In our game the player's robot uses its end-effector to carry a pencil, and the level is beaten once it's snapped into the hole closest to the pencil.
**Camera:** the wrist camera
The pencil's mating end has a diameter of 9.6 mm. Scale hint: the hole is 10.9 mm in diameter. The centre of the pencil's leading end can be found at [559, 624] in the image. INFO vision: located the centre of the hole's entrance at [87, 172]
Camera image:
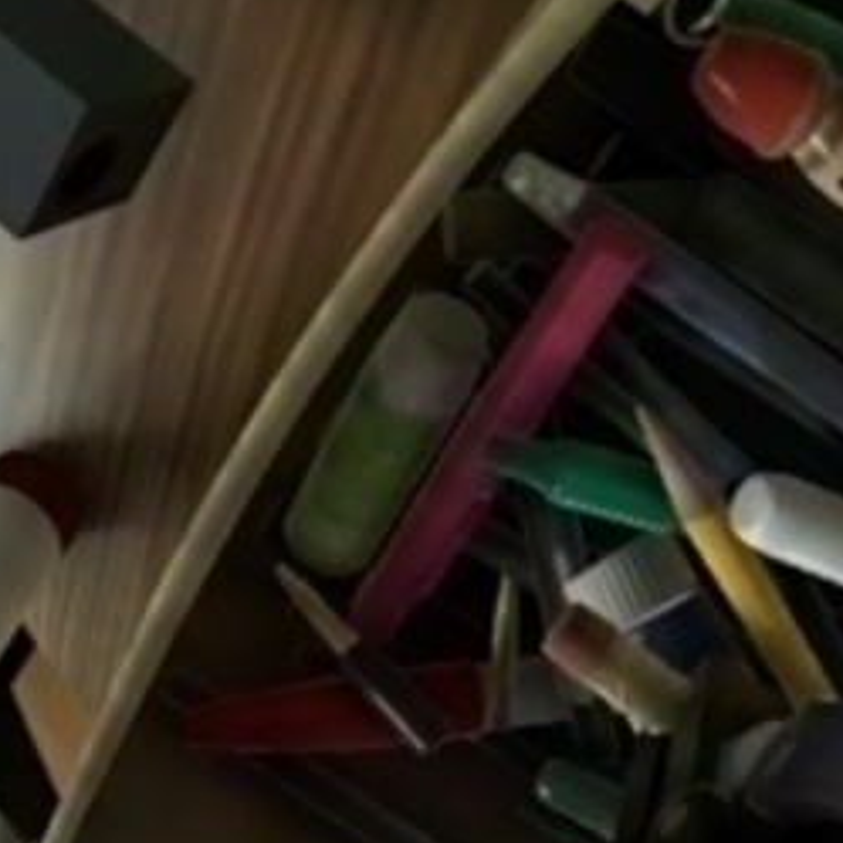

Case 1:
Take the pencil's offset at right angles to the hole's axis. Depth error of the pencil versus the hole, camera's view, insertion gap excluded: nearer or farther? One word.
farther

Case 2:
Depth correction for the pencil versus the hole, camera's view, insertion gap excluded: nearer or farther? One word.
nearer

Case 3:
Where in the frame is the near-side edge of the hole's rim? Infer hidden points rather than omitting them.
[76, 161]

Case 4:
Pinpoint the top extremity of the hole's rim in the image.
[113, 141]

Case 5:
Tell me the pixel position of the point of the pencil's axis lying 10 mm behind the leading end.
[613, 665]

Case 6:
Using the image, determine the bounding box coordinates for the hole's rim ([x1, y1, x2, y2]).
[59, 139, 115, 204]

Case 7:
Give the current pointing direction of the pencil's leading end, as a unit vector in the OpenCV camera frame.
[-0.78, -0.62, -0.09]

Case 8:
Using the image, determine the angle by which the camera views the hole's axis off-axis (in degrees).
68

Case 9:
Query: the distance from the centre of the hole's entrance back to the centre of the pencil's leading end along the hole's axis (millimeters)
89.3

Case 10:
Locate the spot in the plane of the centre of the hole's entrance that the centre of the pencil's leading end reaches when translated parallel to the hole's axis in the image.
[80, 235]
